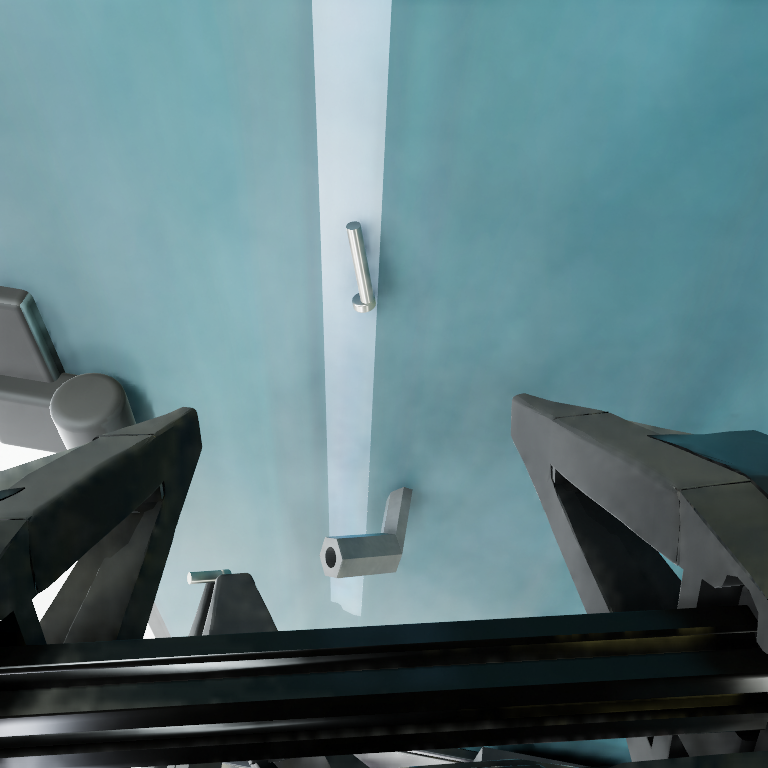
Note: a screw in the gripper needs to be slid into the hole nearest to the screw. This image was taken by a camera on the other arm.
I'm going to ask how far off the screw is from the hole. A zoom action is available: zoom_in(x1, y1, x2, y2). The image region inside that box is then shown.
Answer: zoom_in(140, 460, 360, 680)
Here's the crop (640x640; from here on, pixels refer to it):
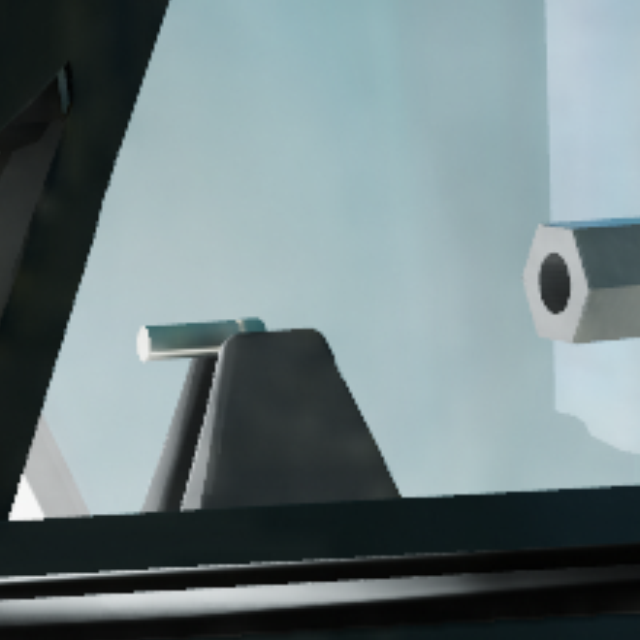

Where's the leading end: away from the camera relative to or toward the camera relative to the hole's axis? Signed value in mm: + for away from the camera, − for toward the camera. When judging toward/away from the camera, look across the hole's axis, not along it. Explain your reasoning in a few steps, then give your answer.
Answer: Leading end at (260, 346), hole at (554, 283)
Gap along the axis ≈ 36.0 mm
Pushed straight in, it lands at (521, 321)
Its miss has a component of 36.0 px away from the camera
Scale that way ≈ 4.03 px/mm
Offset = 36.0 / 4.03 = 8.9 mm
Answer: 8.9

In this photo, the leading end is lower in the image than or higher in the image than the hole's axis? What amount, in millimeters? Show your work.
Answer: Leading end at (260, 346), hole at (554, 283)
Gap along the axis ≈ 36.0 mm
Pushed straight in, it lands at (521, 321)
Its miss has a component of 34.7 px down in the image
Scale that way ≈ 8.07 px/mm
Offset = 34.7 / 8.07 = 4.3 mm
Answer: Lower, 4.3 mm

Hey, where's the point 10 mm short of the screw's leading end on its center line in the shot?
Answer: (179, 353)

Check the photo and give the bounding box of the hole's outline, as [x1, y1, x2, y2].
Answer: [538, 252, 570, 314]

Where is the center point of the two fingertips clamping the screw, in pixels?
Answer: (240, 343)

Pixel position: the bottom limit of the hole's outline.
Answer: (556, 314)

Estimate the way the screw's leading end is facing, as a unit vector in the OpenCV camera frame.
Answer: [0.83, 0.07, 0.55]

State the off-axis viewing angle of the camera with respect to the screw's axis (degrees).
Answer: 68°

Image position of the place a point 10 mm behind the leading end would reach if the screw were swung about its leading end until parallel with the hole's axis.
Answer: (180, 354)

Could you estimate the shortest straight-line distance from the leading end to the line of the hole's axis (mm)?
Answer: 9.9 mm
